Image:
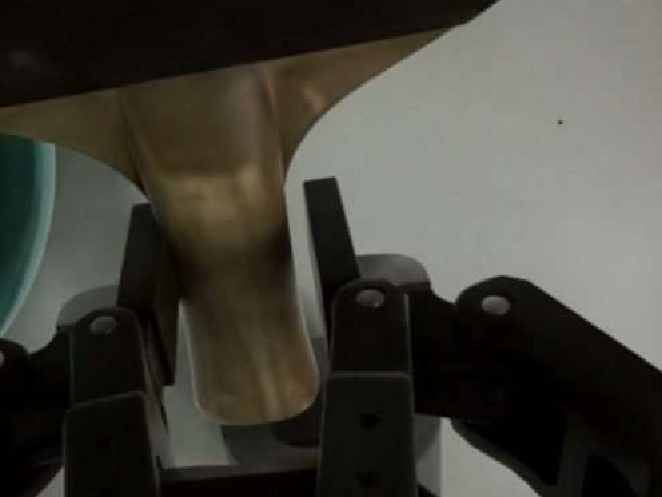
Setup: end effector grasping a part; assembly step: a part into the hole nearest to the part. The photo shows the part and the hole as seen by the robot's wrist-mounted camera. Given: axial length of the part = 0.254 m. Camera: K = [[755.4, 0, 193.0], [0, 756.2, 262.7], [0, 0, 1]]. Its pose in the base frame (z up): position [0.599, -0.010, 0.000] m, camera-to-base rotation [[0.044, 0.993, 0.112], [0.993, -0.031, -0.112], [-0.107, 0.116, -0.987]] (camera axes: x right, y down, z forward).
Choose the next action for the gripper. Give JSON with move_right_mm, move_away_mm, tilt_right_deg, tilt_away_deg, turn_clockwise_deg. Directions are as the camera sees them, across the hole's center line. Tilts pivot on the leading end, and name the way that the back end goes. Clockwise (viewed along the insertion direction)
{"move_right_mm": 18.3, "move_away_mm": 1.7, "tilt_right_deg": 0, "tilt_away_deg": 13, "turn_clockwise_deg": 0}
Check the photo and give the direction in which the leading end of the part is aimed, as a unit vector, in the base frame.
[0.76, 0.07, -0.64]
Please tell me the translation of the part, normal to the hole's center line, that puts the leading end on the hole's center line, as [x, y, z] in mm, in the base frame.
[-2.8, 18.0, -1.9]
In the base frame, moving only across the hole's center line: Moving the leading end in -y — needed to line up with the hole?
No
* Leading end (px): x=255, y=383
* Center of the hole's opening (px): x=326, y=405
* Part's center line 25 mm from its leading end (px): x=244, y=325
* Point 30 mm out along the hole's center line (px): x=317, y=321
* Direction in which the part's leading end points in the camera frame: [0.17, 0.68, 0.71]
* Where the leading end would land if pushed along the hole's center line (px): x=262, y=418
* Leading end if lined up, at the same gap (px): x=322, y=370
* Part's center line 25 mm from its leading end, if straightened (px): x=242, y=310
